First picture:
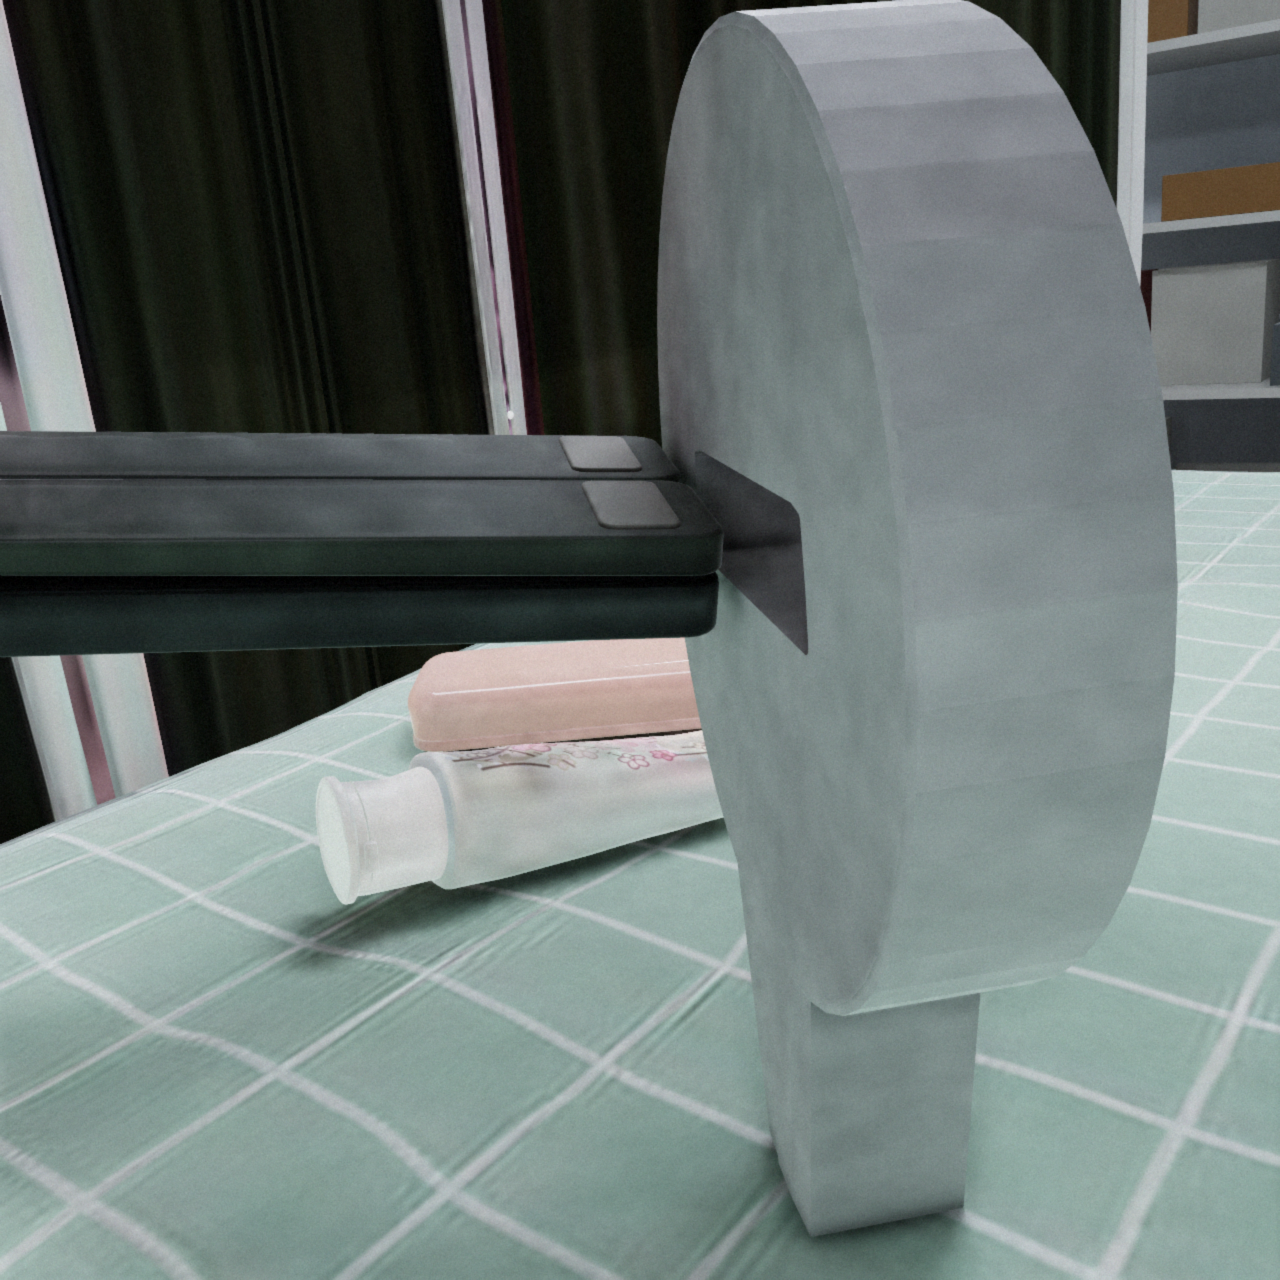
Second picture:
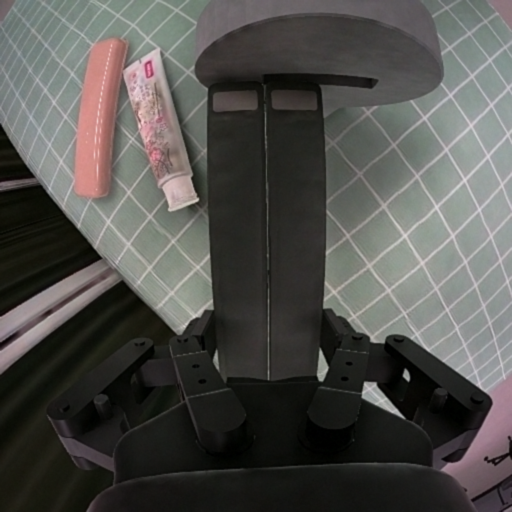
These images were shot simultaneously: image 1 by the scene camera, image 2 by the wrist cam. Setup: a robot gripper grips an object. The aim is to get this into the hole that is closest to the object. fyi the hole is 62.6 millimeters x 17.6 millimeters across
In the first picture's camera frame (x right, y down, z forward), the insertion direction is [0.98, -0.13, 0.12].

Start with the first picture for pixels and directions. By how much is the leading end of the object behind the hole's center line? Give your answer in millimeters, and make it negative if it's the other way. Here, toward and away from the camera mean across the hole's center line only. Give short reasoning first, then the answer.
The first picture: leading end at (684,524), hole at (741,535)
The second picture: leading end at (264,85), hole at (319,79)
Let g be the gap along the axis, d the offset away from the first picture's camera, and s the offset downward in the first picture
s ≈ -2.7 mm
In the first picture it looks 8.9 mm out along the axis: 0.98 g + 0.21 d = 8.9
In the second picture it looks -30.1 mm across the axis (right is positive): -0.99 d + 0.1 s = -30.1
Solving: g = 2.6 mm, d = 30.1 mm
So: 30.1
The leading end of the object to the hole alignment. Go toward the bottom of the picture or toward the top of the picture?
down
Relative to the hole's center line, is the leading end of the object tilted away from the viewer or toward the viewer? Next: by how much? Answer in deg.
away, 3°
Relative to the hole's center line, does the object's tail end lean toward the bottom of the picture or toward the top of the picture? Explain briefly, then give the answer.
Leading end at (684,524)
50 mm back along its center line: (369,525)
If it were straight, that would be at (373,560)
The difference has a component of 35.5 px toward the top of the picture
At about 6.44 px/mm, that's 35.5 / 6.44 = 5.5 mm
Its tail end leans asin(5.5 / 50) = 6° that way, so its leading end points toward the bottom of the picture
So: up
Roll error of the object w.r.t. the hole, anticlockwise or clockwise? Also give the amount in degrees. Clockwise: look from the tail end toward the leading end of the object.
clockwise, 8°
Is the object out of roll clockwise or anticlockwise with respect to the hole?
clockwise
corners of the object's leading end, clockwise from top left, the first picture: (655,436), (730,533), (721,634), (651,517)
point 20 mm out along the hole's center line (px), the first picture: (598,552)
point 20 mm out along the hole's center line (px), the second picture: (321,113)
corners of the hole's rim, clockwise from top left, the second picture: (258,74), (381,79), (372,89), (263,84)
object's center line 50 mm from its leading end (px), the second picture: (266,172)
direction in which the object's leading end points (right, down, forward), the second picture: [-0.02, -0.98, -0.19]
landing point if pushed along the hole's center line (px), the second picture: (264,81)
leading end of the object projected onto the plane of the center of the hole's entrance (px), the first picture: (700,522)
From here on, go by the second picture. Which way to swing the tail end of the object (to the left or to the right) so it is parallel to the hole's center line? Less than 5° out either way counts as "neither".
neither
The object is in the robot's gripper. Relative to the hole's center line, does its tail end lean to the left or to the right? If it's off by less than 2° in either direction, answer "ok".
ok
